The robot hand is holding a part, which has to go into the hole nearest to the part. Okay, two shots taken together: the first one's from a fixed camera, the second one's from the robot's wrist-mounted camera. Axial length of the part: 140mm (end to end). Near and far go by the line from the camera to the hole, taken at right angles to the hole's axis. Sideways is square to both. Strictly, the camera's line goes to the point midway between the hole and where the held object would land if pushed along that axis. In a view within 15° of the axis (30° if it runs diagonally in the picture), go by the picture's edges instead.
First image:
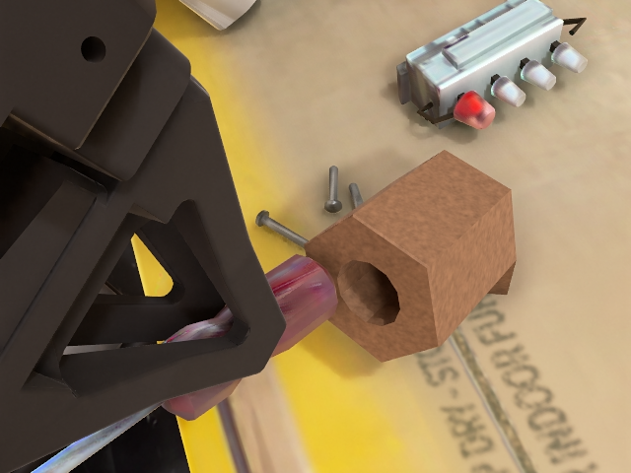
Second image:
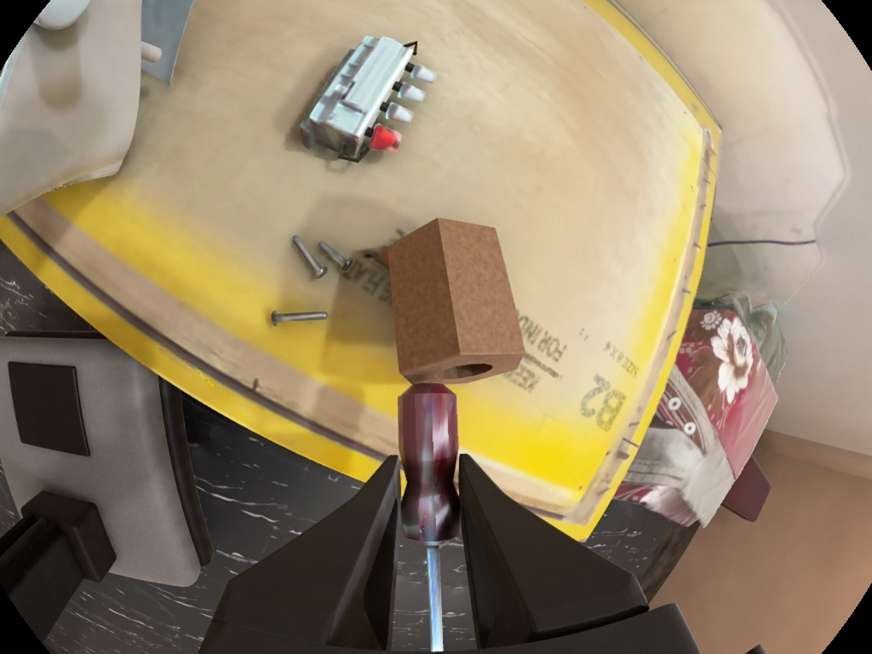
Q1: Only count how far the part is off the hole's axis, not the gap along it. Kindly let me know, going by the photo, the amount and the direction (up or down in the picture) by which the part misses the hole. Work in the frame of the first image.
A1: Up, 11.8 mm

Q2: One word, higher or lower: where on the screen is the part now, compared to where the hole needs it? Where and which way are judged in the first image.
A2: higher

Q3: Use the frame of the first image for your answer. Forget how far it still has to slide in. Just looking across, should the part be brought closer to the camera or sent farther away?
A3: closer

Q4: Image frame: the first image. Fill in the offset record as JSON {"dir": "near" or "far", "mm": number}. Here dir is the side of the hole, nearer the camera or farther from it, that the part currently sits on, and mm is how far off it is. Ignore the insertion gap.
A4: {"dir": "far", "mm": 7.8}

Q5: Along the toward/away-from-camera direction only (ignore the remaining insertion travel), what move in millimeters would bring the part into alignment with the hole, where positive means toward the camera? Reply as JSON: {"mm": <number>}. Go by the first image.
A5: {"mm": 7.8}

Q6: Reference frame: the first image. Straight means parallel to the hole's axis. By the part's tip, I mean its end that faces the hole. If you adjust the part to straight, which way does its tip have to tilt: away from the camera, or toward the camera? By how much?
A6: Away from the camera, 6 degrees

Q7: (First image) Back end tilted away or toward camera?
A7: away
